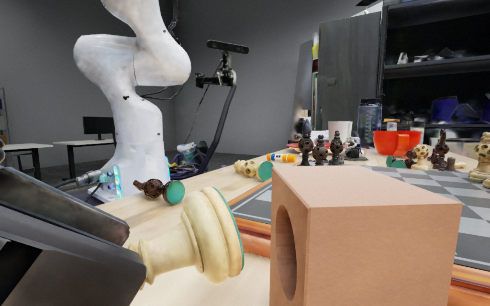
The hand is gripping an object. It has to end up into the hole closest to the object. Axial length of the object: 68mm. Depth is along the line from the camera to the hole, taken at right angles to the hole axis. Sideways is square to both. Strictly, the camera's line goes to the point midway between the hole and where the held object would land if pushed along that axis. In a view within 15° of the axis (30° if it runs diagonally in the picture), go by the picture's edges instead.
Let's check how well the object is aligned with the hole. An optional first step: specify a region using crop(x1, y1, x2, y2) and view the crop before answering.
crop(90, 26, 370, 306)
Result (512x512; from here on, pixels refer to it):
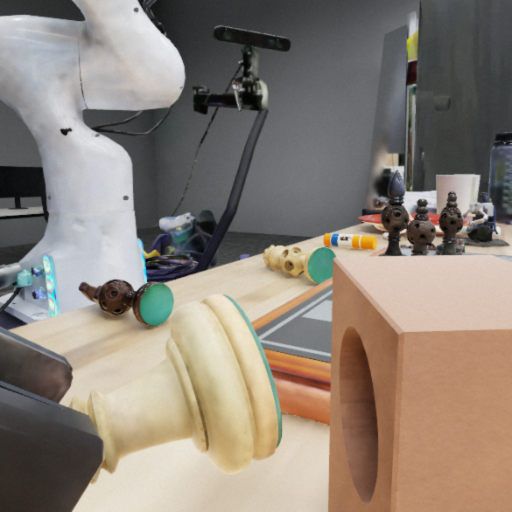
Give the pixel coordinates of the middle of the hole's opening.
[354, 408]
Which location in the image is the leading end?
[247, 369]
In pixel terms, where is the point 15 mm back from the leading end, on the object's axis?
[164, 403]
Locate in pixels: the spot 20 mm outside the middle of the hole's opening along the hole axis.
[246, 412]
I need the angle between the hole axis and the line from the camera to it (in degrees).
77
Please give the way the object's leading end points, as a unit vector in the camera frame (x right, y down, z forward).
[0.87, -0.23, 0.44]
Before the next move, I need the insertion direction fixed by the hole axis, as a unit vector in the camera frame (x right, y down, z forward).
[1.00, -0.01, 0.07]
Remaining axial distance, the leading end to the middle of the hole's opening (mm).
19.7 mm
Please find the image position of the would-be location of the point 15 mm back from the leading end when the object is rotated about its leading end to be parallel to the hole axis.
[162, 372]
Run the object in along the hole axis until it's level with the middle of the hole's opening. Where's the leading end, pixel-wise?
[355, 365]
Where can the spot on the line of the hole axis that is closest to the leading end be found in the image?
[248, 412]
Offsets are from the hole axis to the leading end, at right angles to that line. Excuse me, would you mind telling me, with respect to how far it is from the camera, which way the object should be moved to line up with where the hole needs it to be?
Farther from the camera
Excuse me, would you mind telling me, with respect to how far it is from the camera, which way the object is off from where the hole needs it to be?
Too near the camera
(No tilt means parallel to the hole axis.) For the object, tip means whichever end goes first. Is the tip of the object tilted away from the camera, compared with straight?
Yes
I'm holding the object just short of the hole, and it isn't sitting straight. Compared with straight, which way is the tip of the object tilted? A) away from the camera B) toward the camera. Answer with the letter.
A
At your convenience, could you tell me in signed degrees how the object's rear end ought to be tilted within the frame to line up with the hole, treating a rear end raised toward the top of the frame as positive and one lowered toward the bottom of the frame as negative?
+20°
